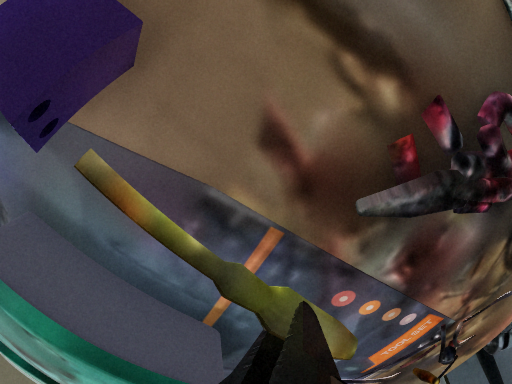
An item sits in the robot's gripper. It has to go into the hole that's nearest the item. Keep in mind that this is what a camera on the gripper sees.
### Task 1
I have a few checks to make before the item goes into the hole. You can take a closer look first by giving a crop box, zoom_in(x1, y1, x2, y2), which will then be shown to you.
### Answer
zoom_in(0, 50, 190, 240)
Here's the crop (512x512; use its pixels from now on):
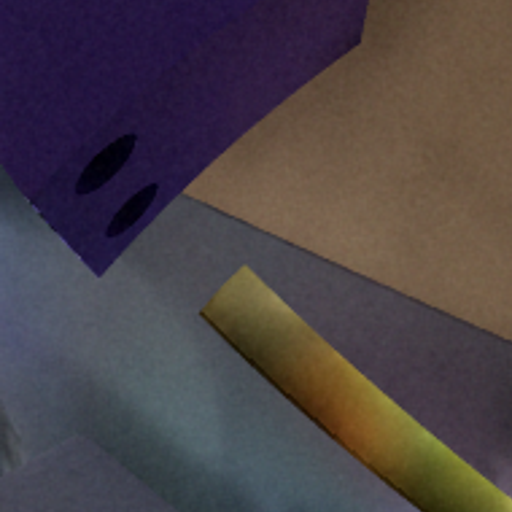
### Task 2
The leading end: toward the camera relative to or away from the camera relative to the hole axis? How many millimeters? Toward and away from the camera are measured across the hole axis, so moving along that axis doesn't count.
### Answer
2.0 mm toward
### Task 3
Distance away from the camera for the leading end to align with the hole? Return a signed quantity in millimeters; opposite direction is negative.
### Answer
2.0
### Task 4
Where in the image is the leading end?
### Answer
[220, 287]
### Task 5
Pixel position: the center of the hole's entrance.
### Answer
[106, 164]
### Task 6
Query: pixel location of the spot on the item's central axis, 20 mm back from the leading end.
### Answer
[372, 431]
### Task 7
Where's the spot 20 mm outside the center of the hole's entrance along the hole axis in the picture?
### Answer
[221, 290]
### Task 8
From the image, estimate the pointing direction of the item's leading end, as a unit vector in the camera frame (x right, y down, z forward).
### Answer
[-0.69, -0.65, -0.31]
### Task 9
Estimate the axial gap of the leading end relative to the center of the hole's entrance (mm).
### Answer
20.4
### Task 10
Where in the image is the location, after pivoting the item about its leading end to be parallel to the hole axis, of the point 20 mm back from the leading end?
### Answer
[373, 430]
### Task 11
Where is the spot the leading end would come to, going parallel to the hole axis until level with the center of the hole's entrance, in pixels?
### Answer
[100, 156]
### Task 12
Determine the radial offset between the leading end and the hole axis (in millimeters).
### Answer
2.0
